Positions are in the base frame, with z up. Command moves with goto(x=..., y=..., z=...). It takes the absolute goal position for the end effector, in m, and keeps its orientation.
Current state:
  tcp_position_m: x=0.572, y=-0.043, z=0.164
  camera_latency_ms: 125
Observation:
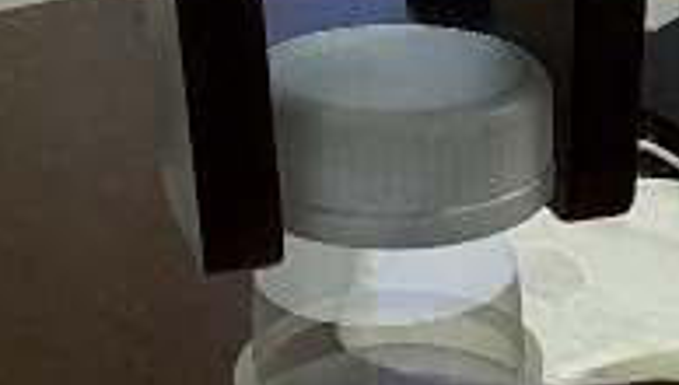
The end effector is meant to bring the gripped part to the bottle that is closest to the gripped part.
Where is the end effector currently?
x=0.572, y=-0.043, z=0.164
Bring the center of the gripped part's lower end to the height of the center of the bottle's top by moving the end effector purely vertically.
goto(x=0.572, y=-0.043, z=0.157)
